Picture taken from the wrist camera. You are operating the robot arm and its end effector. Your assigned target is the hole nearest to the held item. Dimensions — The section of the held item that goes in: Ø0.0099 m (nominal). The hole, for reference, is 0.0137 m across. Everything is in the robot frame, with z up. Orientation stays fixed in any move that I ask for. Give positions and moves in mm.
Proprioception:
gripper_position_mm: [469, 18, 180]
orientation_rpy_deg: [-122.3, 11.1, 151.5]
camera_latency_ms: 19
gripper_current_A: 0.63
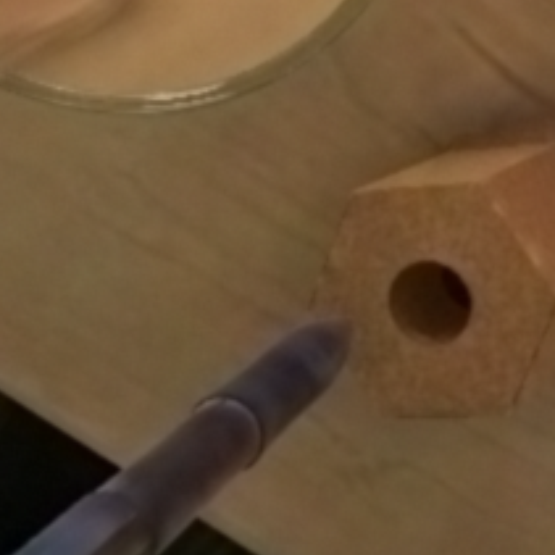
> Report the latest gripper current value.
0.63 A

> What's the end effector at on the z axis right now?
180
